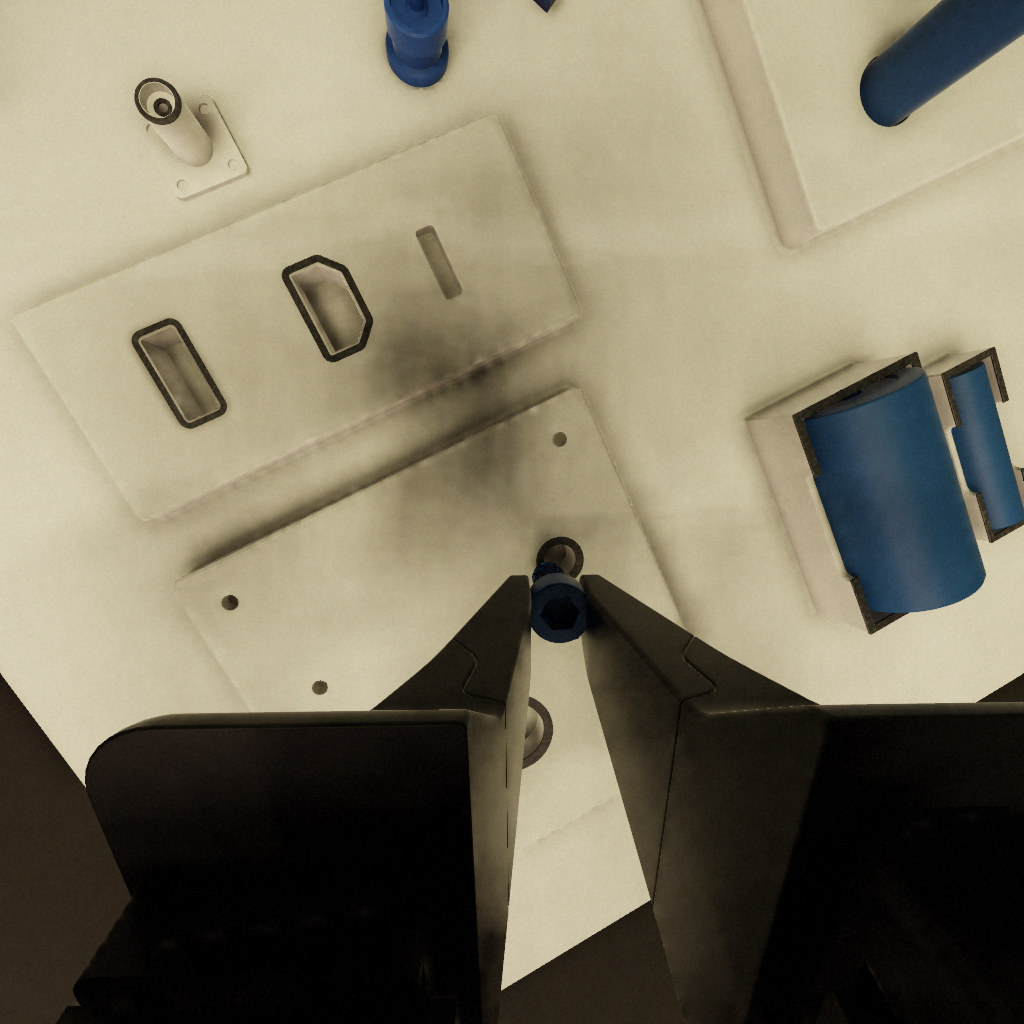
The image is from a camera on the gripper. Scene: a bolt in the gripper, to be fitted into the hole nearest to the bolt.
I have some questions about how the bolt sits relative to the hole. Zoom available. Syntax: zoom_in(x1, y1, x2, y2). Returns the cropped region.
zoom_in(480, 520, 590, 630)
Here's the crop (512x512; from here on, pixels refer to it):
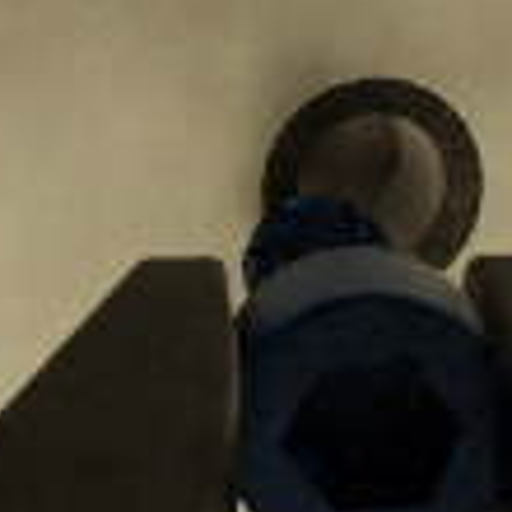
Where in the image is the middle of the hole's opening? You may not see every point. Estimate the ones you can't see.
[373, 190]
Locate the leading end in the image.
[316, 265]
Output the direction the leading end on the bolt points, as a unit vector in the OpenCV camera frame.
[0.00, -0.12, 0.99]
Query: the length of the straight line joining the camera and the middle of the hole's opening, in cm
13.3 cm
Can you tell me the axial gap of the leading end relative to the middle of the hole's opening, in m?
0.0037
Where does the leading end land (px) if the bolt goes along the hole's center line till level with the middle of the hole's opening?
[301, 249]
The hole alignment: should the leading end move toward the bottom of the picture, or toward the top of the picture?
up
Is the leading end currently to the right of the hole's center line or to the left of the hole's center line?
left
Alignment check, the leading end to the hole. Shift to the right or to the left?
right
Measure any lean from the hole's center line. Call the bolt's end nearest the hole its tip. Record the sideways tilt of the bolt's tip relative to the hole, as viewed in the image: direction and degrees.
Right, 9°
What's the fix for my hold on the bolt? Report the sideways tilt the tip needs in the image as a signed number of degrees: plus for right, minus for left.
-9°
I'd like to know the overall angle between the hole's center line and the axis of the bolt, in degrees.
9
